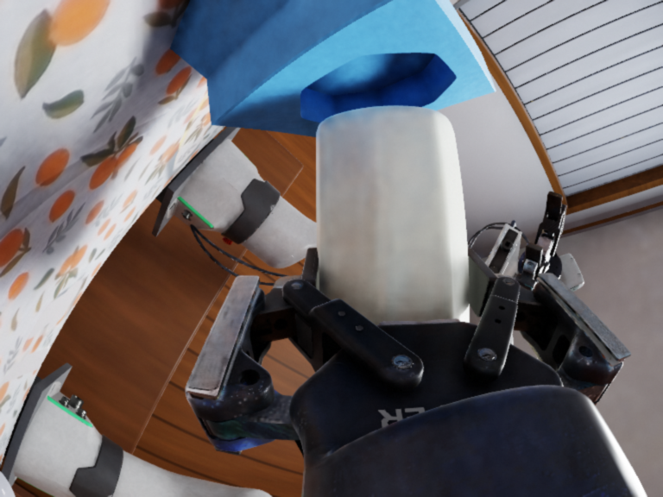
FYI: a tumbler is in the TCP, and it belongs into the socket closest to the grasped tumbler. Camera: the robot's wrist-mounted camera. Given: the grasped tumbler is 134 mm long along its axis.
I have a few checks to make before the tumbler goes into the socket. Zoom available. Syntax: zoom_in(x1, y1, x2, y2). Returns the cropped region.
zoom_in(150, 0, 560, 410)
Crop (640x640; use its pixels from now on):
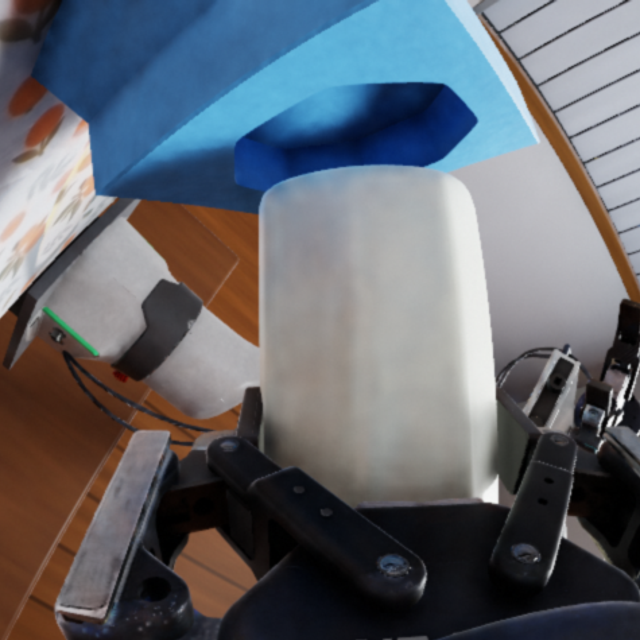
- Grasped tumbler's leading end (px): (362,188)
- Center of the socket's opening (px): (355,148)
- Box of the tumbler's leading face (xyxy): [262, 162, 462, 206]
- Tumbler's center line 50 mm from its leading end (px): (373,342)
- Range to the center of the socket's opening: 14.1 cm
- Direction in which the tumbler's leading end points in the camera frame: [-0.08, -0.98, -0.20]
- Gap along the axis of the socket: 6.0 mm
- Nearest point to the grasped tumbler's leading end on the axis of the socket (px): (360,167)
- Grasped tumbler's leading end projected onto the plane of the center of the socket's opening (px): (357,172)

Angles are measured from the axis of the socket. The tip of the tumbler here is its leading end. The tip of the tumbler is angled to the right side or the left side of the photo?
It is angled to the right side.

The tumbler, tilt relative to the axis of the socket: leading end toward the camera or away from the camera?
Toward

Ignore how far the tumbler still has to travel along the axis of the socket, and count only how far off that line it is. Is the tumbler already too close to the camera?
No

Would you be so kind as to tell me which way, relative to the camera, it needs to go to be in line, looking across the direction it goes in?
Toward the camera
